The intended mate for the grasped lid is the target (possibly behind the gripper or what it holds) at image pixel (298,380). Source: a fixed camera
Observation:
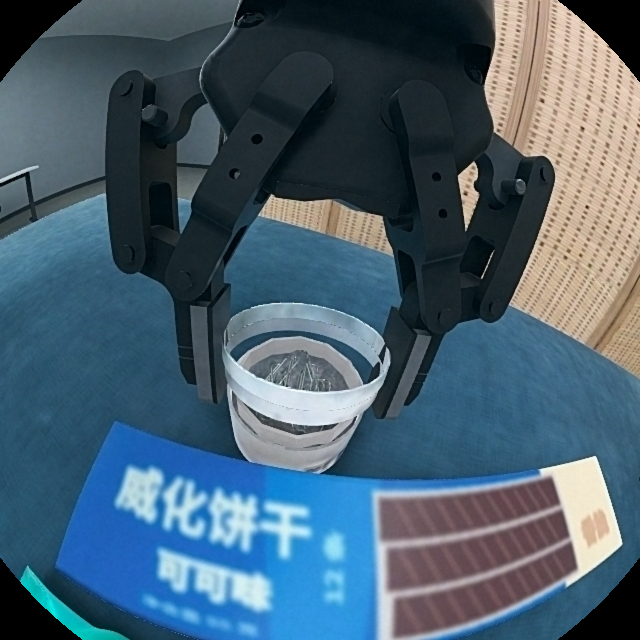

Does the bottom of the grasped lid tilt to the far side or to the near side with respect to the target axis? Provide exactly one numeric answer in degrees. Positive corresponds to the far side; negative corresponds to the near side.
-13

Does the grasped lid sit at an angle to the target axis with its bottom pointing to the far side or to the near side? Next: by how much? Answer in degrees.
Near side, 13°

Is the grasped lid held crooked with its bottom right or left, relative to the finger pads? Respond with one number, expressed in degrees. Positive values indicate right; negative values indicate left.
1

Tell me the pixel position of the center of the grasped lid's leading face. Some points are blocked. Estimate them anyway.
[303, 367]

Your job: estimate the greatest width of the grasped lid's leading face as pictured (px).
154 px

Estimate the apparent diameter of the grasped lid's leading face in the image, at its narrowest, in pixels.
92 px

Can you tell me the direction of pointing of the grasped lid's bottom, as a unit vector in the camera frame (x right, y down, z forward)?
[-0.16, 0.89, 0.42]

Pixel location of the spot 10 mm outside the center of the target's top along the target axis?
[301, 363]

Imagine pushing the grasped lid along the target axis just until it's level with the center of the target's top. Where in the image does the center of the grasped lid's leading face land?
[300, 380]

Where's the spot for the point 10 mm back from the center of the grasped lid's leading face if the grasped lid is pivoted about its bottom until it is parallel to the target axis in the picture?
[306, 348]
